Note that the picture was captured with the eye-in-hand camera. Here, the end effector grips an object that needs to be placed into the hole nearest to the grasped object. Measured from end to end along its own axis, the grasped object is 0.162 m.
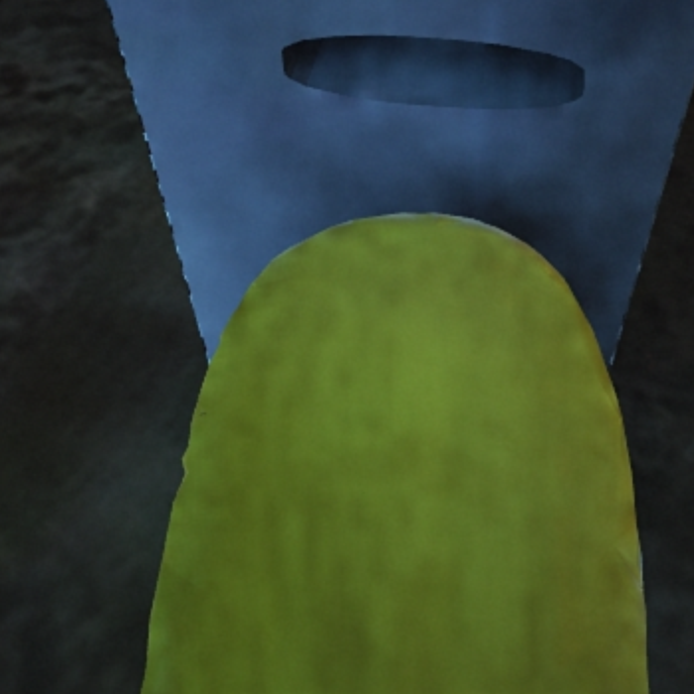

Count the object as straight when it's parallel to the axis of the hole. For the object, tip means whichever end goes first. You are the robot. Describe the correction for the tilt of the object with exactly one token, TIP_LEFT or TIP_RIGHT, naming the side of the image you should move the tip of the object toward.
TIP_RIGHT

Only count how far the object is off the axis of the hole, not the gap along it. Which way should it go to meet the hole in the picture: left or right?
Left
